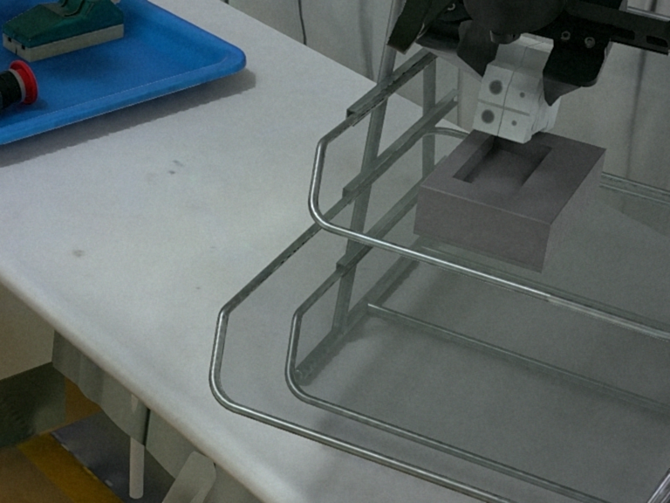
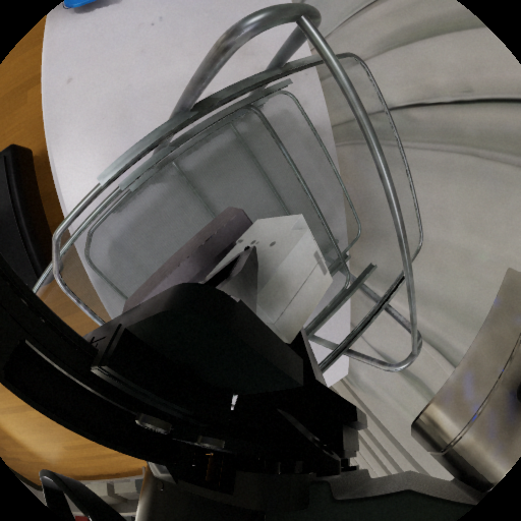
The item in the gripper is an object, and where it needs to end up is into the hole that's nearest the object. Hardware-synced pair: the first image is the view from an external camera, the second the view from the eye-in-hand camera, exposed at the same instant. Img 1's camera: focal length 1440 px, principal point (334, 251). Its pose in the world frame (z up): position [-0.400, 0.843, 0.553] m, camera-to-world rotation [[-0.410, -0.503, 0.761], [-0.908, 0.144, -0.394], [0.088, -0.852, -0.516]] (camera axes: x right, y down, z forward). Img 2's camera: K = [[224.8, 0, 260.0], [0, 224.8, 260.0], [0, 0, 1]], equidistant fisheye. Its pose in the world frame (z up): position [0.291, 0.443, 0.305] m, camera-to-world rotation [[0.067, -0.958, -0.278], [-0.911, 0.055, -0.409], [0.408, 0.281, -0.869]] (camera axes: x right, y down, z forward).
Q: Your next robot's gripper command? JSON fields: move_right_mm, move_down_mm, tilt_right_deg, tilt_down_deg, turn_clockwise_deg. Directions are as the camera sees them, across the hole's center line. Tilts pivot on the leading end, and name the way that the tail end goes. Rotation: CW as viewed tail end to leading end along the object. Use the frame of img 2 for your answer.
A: {"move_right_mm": -17.1, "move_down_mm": 17.6, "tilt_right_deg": -11, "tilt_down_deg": 8, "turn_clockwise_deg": 0}
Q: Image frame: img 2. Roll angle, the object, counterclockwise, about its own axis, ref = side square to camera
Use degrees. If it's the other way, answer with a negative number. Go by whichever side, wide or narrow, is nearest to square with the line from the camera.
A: -24.4
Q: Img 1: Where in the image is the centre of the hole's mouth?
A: (503, 162)
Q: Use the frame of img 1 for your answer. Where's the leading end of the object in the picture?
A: (513, 128)
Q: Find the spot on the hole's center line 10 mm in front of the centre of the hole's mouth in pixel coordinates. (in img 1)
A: (506, 146)
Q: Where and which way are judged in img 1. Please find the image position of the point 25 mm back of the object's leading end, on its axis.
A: (523, 87)
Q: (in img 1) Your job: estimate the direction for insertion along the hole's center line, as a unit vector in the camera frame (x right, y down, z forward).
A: [-0.09, 0.85, 0.52]
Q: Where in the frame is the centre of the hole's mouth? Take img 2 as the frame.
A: (208, 299)
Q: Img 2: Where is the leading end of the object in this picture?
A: (236, 276)
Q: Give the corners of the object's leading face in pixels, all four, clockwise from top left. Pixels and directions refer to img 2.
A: (257, 219), (282, 255), (217, 333), (180, 302)
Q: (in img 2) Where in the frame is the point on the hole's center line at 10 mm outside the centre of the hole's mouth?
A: (211, 306)
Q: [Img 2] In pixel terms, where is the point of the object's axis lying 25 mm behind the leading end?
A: (260, 285)
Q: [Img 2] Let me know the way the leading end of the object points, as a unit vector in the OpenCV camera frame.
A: [-0.57, -0.12, 0.81]
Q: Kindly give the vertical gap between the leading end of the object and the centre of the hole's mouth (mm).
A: 10.8
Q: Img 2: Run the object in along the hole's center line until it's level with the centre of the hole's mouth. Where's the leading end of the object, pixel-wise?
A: (231, 271)
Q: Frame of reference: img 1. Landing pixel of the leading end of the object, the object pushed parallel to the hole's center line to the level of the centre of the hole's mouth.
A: (510, 144)
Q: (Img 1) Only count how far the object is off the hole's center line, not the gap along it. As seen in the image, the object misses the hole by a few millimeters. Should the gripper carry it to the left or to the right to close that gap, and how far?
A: To the left, 2.4 mm
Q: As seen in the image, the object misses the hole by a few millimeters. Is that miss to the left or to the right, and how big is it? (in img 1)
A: To the right, 2.4 mm
